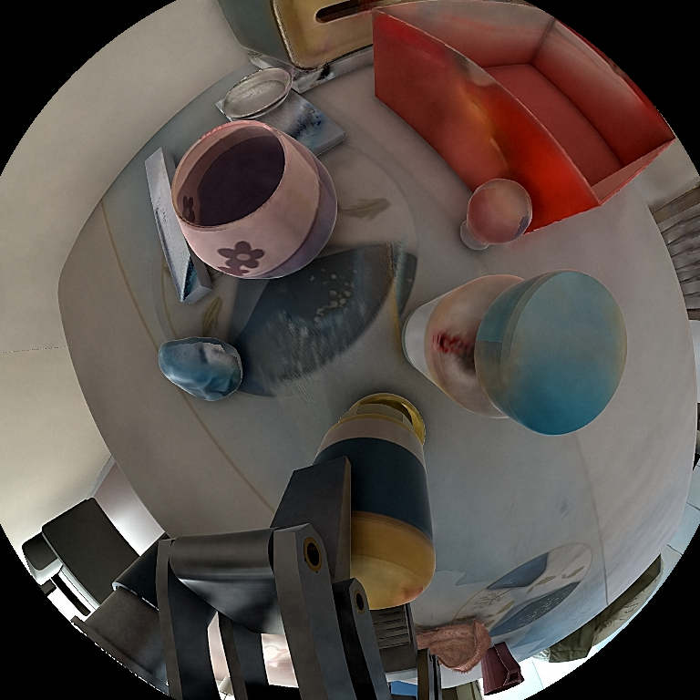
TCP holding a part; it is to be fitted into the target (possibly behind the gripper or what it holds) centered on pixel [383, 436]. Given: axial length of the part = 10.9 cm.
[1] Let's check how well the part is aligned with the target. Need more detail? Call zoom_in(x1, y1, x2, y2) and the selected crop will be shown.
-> zoom_in(230, 290, 540, 600)
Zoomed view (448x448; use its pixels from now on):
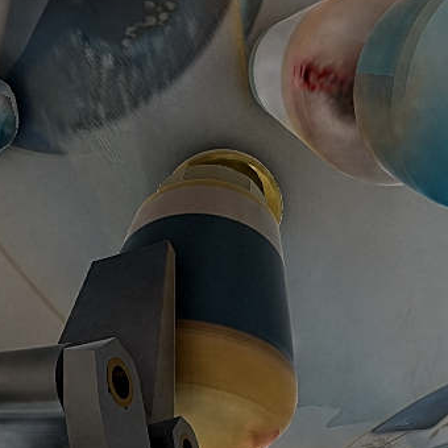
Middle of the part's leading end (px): (209, 214)
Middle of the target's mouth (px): (221, 212)
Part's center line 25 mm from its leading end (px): (204, 247)
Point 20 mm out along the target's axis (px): (223, 229)
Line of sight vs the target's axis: 23°
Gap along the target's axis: 12.6 mm
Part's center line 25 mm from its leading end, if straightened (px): (210, 237)
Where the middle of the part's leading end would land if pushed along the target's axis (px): (208, 204)
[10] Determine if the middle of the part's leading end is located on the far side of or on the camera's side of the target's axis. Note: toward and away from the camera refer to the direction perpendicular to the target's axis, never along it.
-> Camera's side
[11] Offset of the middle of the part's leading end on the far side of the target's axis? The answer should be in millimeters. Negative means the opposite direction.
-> -4.9
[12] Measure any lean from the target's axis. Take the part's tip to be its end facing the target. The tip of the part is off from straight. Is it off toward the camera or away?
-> toward
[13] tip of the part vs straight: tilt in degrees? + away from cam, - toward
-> -11°
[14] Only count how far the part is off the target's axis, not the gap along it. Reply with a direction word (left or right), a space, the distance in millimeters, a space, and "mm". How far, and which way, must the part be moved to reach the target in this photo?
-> right 6.1 mm
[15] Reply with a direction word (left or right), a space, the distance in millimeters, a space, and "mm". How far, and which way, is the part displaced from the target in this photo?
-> left 6.1 mm
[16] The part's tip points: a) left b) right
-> b
